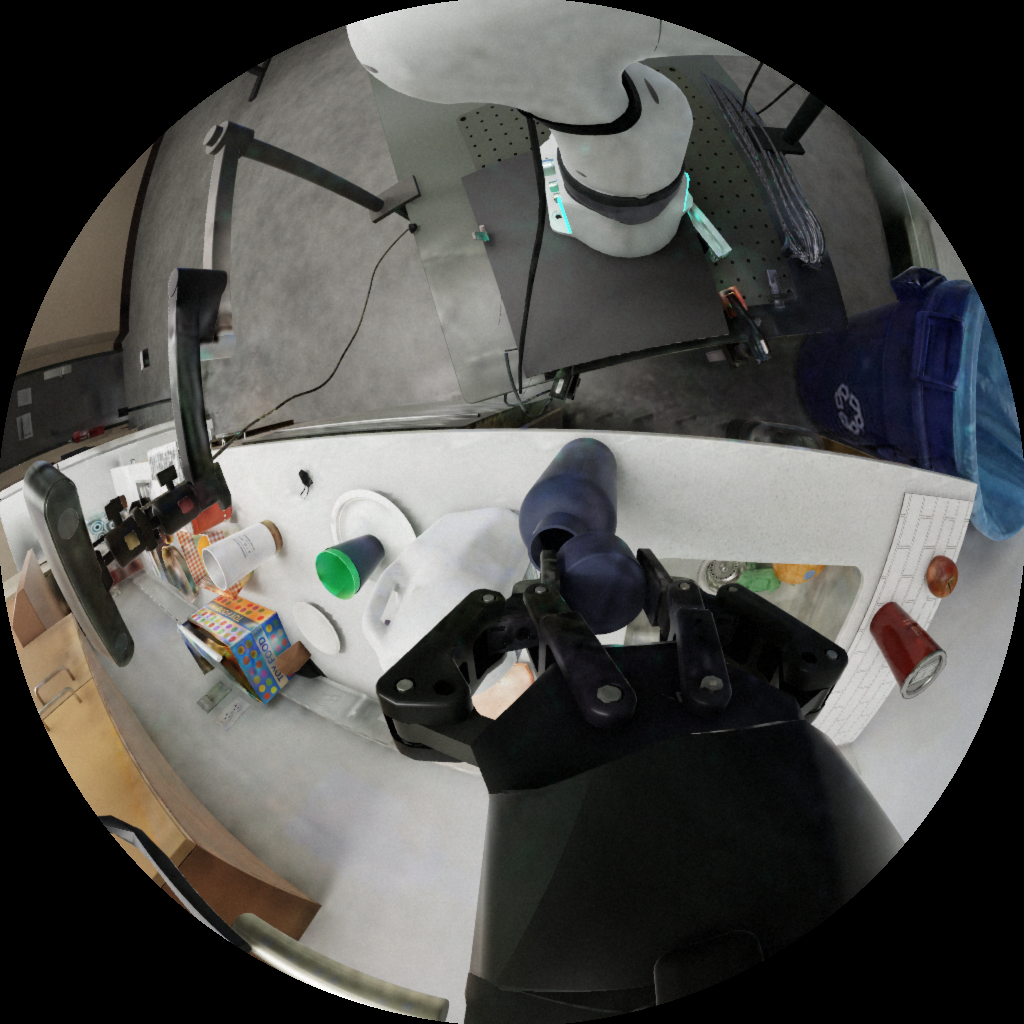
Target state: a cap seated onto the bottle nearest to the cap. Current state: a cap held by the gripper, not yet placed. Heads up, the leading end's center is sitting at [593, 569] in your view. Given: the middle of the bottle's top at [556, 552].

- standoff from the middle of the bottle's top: 33.3 mm
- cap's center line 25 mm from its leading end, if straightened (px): [588, 597]

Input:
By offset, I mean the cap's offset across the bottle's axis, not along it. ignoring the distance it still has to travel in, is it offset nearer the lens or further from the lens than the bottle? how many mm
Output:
nearer the lens, 14.1 mm

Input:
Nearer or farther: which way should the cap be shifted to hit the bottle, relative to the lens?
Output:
Farther

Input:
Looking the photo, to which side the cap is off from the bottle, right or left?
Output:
Right

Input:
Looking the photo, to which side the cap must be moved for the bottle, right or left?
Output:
Left

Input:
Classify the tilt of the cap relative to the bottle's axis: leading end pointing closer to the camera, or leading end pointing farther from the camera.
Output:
farther

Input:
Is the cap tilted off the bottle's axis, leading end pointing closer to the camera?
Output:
no
